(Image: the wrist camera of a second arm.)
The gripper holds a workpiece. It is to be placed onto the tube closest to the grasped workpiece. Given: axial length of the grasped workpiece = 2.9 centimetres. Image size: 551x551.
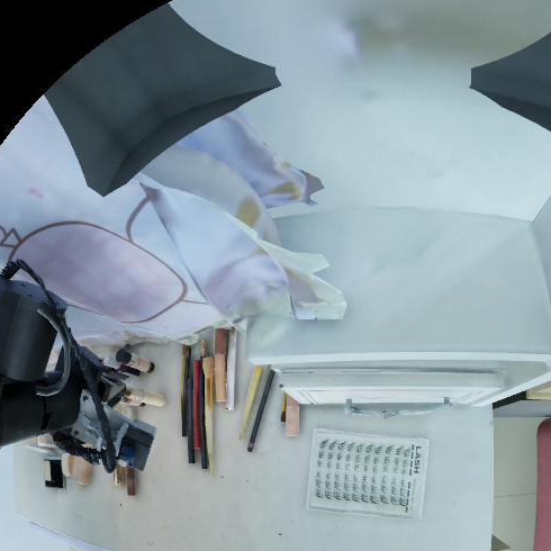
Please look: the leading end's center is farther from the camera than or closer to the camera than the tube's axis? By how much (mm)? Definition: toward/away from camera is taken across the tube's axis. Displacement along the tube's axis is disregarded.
Hard to tell from this view: probably between 2.0 mm farther and 12.0 mm farther. A closer look or another angle would help.
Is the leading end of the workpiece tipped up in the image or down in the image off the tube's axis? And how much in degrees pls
Hard to tell from this view: probably between 15 degrees up and 15 degrees down. I'd look again from closer, or from another side.
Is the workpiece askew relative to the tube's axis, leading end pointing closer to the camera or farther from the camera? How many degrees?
Unclear from this view: somewhere between 28 degrees closer and 1 degree farther. A closer look or another angle would help.
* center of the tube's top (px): (128, 392)
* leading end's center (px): (123, 390)
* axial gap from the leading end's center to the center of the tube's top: 4.6 mm
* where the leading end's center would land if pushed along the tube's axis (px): (125, 390)
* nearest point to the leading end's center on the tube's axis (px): (126, 391)
